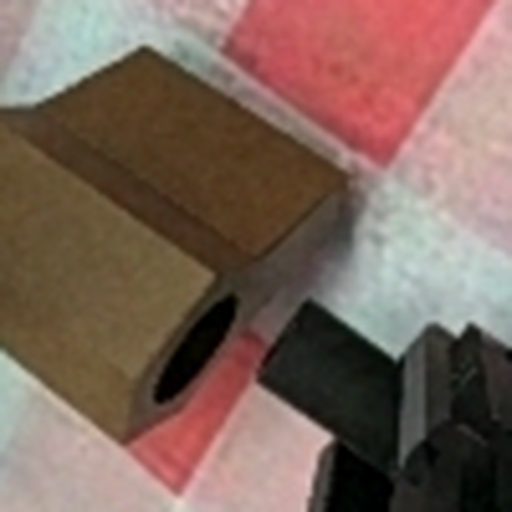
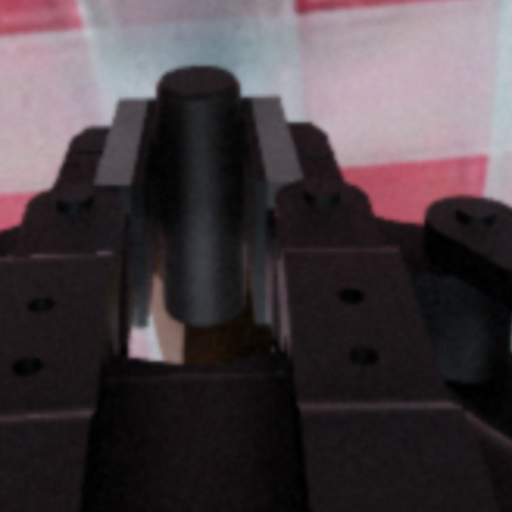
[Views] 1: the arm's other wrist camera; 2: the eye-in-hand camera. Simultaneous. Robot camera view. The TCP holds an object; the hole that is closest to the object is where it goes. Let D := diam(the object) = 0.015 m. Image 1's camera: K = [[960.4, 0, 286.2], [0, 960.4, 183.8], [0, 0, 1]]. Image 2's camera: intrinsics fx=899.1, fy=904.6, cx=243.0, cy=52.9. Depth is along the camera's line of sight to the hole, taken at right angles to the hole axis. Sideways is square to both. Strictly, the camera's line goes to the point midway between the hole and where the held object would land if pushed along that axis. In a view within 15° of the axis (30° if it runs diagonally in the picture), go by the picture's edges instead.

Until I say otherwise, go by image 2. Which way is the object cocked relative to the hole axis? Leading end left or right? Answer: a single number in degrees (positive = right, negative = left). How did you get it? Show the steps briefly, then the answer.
Leading end at (204, 300)
30 mm back along its center line: (200, 149)
If it were straight, that would be at (177, 177)
The difference has a component of 26.4 px right
At about 6.1 px/mm, that's 26.4 / 6.1 = 4.3 mm
Its rear end leans asin(4.3 / 30) = 8° that way, so its leading end points left
Answer: -8

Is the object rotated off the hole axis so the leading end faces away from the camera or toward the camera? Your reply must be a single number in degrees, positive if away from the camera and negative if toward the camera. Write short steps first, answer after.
Leading end at (204, 300)
30 mm back along its center line: (200, 149)
If it were straight, that would be at (177, 177)
The difference has a component of 28.8 px away from the camera
At about 4.03 px/mm, that's 28.8 / 4.03 = 7.1 mm
Its rear end leans asin(7.1 / 30) = 14° that way, so its leading end points toward the camera
Answer: -14

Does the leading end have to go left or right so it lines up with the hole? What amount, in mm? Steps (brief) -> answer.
Leading end at (204, 300), hole at (265, 330)
Gap along the axis ≈ 10.7 mm
Pushed straight in, it lands at (212, 338)
Its miss has a component of 53.5 px left
Scale that way ≈ 5.37 px/mm
Offset = 53.5 / 5.37 = 10.0 mm
Answer: Right, 10.0 mm
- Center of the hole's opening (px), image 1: (197, 349)
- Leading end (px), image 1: (281, 338)
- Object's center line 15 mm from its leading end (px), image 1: (364, 397)
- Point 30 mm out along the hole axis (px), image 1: (357, 468)
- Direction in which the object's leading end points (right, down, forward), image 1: [-0.82, -0.58, 0.01]
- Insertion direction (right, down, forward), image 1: [-0.80, -0.53, 0.28]
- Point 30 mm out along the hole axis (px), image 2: (247, 215)
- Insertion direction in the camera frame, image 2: [0.12, 0.81, 0.57]
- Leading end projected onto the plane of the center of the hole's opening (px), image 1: (224, 297)

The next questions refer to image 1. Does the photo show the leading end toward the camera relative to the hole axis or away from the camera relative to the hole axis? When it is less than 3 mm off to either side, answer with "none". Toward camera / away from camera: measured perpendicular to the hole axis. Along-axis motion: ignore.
Toward

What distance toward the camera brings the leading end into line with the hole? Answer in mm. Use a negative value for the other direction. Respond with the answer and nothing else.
-4.8

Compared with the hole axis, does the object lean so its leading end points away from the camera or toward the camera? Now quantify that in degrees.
Toward, 16°

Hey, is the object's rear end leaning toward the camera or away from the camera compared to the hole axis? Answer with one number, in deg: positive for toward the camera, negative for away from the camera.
-16
